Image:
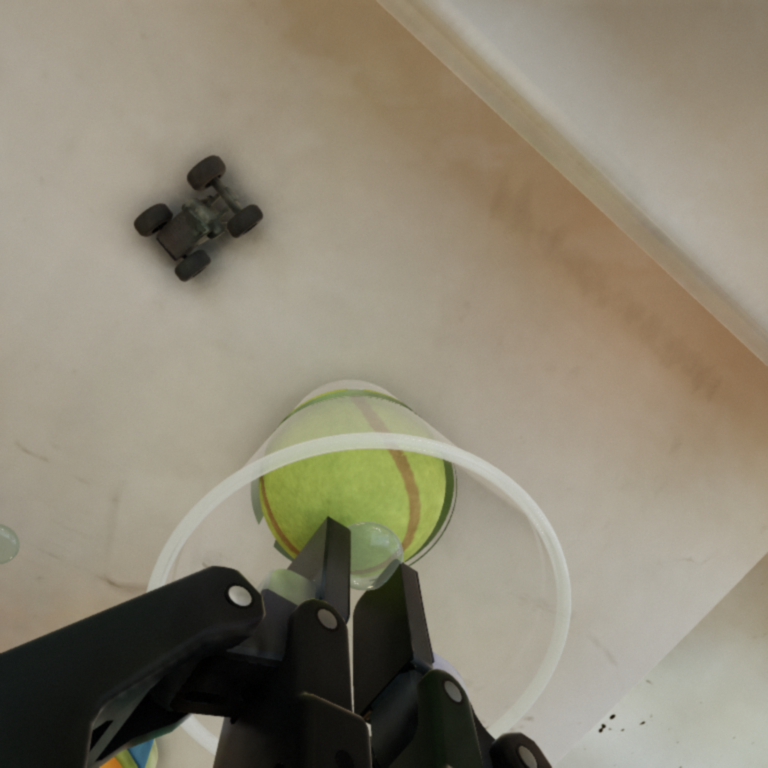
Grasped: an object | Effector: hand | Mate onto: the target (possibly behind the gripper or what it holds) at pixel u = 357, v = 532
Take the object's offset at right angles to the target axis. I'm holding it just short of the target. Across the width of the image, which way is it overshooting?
To the right.

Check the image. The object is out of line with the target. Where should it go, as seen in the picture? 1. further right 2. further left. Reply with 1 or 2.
2

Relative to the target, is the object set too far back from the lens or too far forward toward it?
Too far back from the lens, 2.2 mm.

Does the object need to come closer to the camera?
Yes.
